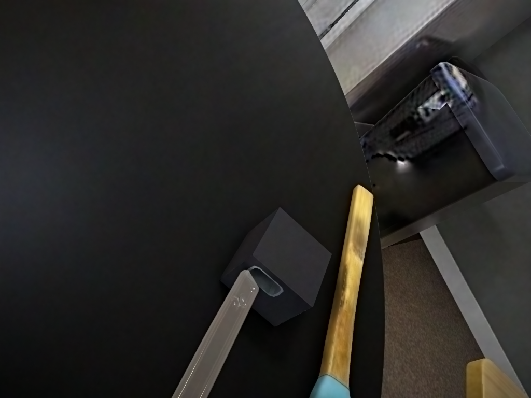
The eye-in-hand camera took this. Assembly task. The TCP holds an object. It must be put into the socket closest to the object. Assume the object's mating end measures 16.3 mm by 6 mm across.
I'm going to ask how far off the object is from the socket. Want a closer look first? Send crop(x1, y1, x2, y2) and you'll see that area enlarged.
crop(180, 240, 310, 370)
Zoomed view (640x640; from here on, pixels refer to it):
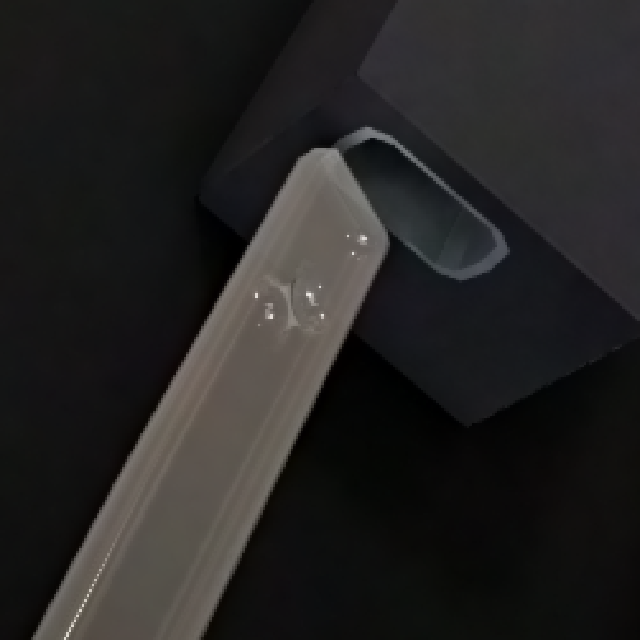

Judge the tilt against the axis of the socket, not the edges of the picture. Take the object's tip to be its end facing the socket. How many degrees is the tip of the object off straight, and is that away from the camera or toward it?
7°, away from the camera

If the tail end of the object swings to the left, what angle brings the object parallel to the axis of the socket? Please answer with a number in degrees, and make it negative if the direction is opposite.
0

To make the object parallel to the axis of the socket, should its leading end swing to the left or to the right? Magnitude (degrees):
0°

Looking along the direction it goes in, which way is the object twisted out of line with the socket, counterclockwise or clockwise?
It's twisted 21° clockwise out of line.

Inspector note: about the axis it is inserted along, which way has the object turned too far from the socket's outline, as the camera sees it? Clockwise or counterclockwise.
clockwise

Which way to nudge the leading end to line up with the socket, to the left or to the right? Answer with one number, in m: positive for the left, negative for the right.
-0.008

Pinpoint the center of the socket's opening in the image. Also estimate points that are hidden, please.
[414, 205]

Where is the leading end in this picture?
[349, 193]

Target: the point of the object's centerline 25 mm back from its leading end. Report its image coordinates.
[273, 334]

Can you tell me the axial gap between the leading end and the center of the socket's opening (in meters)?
0.003 m

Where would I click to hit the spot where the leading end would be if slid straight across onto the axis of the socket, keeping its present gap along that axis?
[405, 224]

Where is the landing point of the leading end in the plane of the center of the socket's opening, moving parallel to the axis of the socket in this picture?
[358, 175]

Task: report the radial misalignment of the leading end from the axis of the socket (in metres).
0.008 m
